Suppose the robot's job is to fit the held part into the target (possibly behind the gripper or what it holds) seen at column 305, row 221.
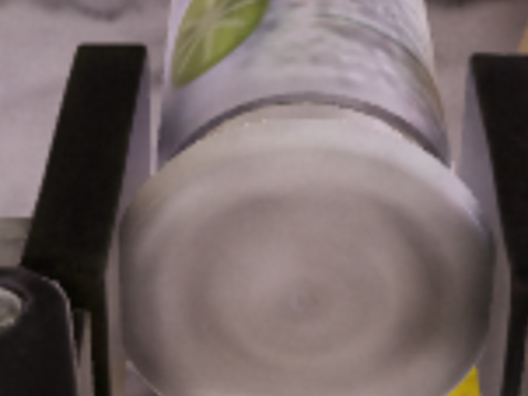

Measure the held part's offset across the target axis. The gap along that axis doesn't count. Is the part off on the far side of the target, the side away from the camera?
No
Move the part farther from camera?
Yes
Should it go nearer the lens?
No
